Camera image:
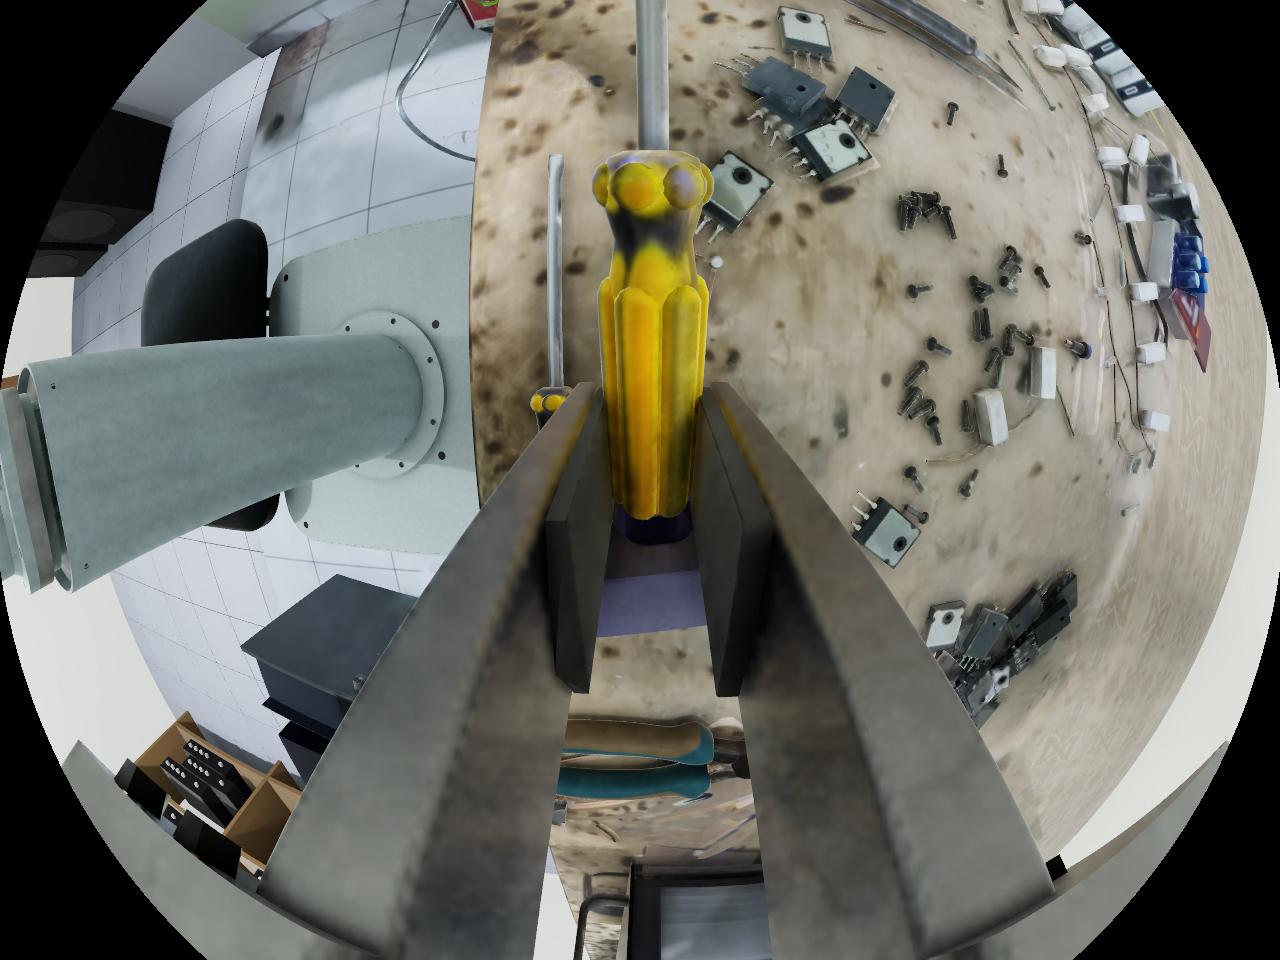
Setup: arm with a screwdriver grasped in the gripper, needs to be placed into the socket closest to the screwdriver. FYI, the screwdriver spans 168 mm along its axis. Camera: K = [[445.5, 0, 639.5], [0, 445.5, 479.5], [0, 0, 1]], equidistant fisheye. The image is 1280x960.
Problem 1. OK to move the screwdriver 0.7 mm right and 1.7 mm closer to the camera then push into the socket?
No. Swing the screwdriver's rear end 5° farther from the camera, pivoting on its leading end. Then make that move, and slide it straight in.

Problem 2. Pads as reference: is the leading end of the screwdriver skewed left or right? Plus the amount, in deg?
0°
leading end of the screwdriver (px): (652, 498)
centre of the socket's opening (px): (655, 515)
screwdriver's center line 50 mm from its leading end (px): (653, 274)
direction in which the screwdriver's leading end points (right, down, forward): [0.01, 0.76, 0.65]
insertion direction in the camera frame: [0.02, 0.81, 0.59]
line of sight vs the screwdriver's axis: 47°
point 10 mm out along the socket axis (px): (655, 480)
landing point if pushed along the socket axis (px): (652, 510)
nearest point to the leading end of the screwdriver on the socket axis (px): (655, 503)
